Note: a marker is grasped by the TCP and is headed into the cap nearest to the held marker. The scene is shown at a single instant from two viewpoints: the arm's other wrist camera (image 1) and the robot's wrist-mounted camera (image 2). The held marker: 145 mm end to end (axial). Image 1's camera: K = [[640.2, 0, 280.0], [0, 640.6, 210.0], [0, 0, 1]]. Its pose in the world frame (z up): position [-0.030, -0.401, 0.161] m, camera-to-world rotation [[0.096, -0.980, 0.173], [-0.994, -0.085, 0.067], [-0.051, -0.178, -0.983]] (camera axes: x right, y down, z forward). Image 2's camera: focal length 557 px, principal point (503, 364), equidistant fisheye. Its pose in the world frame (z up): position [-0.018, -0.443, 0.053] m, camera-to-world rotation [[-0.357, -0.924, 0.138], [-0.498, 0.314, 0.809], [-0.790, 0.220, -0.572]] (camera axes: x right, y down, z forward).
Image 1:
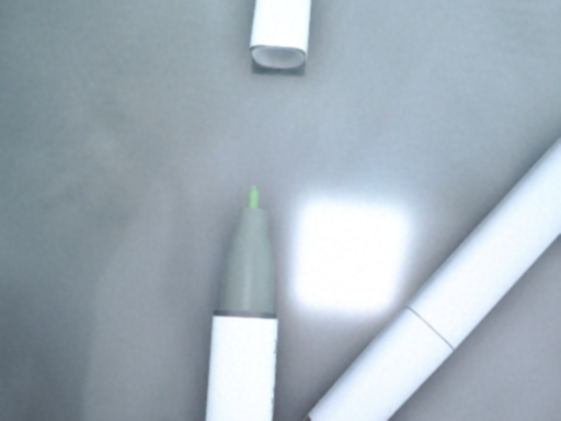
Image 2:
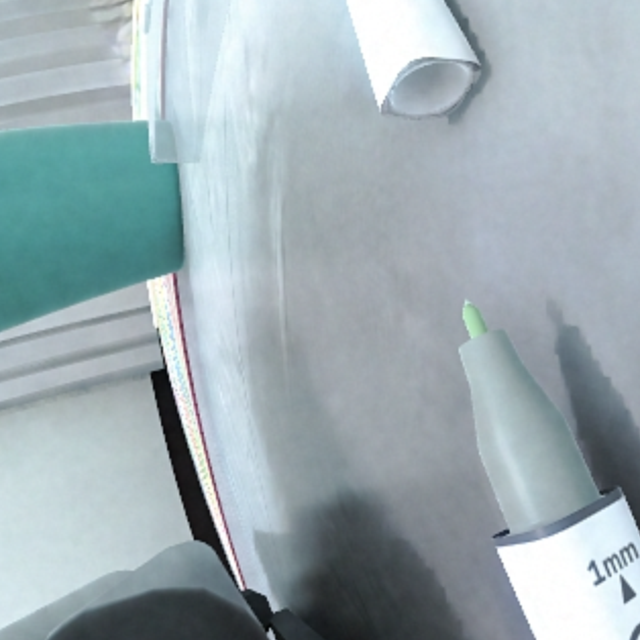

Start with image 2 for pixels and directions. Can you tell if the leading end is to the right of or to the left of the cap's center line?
left
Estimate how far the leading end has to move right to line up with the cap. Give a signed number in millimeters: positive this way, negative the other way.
6.4
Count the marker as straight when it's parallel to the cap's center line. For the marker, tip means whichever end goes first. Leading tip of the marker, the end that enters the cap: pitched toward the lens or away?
Away
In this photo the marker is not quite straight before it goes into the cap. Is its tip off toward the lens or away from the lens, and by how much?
Away from the lens, 2°
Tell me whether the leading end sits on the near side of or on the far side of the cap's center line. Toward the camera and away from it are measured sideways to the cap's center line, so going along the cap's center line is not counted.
near side
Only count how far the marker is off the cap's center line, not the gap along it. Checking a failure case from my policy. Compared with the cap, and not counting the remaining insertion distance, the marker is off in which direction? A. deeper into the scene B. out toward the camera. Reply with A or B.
B
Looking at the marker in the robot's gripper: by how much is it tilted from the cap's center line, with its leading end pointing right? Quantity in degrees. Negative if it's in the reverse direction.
-2
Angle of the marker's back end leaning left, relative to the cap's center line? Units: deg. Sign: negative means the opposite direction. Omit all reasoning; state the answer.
-2
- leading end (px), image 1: (254, 185)
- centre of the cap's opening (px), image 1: (278, 58)
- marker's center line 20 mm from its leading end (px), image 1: (249, 269)
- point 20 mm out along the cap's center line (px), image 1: (270, 133)
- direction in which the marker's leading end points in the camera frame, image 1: [0.05, -0.98, 0.17]
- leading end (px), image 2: (465, 299)
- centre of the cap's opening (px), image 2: (430, 90)
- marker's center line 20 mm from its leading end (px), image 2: (525, 442)
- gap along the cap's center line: 34.7 mm
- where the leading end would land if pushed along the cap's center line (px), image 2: (389, 97)
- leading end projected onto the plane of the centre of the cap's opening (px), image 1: (268, 47)
